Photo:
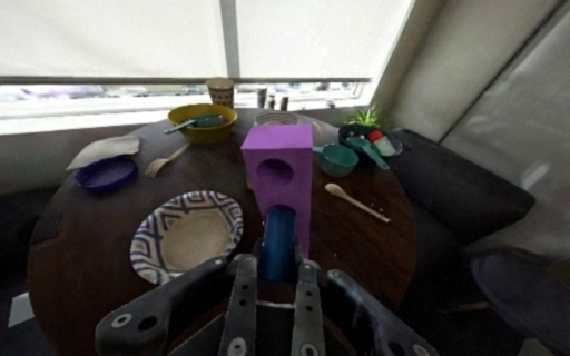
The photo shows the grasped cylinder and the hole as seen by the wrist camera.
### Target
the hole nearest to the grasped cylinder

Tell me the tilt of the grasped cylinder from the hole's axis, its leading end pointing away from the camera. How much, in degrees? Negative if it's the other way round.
-9
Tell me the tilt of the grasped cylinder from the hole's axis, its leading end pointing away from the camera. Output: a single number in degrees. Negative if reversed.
-9
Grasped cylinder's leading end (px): (281, 215)
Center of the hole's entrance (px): (281, 213)
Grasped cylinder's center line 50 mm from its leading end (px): (275, 269)
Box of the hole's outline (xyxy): [266, 204, 296, 221]
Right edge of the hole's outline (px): (296, 215)
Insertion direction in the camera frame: [0.10, -0.68, 0.73]
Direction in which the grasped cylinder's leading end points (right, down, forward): [0.10, -0.78, 0.62]
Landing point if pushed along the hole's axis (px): (281, 213)
